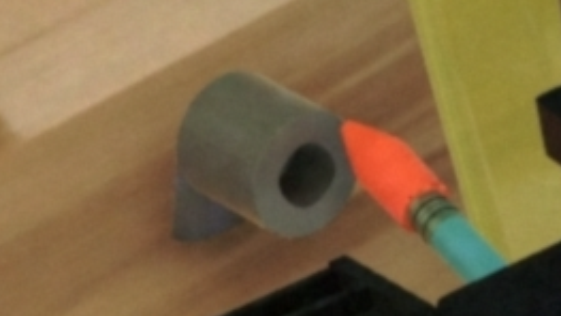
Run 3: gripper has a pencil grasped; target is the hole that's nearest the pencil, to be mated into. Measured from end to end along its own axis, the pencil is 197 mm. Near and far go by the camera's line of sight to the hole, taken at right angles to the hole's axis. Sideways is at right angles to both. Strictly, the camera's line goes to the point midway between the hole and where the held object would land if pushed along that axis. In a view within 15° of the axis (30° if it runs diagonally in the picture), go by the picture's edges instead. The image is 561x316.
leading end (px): x=356, y=135
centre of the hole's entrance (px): x=307, y=175
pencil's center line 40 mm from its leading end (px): x=478, y=265
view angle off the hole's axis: 43.4 degrees
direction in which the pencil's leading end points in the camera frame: [-0.45, -0.53, 0.72]
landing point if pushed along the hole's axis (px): x=333, y=123

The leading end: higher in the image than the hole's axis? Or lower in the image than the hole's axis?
higher

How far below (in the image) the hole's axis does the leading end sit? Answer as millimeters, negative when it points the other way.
-10.0

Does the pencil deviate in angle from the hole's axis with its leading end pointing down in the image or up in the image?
up

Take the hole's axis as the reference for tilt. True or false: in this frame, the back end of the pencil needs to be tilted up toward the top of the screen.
True
